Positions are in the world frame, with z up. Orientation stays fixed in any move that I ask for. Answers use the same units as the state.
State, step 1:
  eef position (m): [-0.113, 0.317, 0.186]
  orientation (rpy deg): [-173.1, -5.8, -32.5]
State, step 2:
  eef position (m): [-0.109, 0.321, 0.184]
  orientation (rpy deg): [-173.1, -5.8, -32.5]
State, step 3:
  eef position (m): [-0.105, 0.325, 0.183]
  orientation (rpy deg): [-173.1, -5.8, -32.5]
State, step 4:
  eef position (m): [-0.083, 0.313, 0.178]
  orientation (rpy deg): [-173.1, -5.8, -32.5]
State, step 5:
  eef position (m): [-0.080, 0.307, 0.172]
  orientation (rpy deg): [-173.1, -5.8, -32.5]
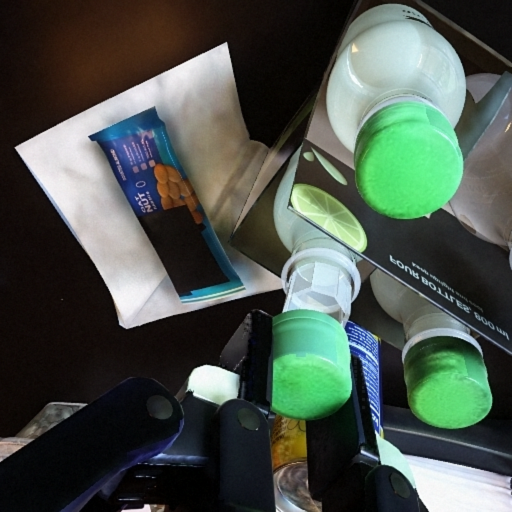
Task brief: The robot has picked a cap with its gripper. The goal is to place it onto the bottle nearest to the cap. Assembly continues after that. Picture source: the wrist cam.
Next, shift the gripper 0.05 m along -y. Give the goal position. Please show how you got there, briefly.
Now at [-0.080, 0.307, 0.172]
Move by [0.000, -0.050, 0.000]
x: -0.080 + 0.000 = -0.080
y: 0.307 - 0.050 = 0.257
z: 0.172 + 0.000 = 0.172
=> [-0.080, 0.257, 0.172]
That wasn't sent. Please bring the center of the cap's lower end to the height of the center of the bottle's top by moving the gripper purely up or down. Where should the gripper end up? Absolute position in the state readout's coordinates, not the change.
[-0.080, 0.307, 0.161]
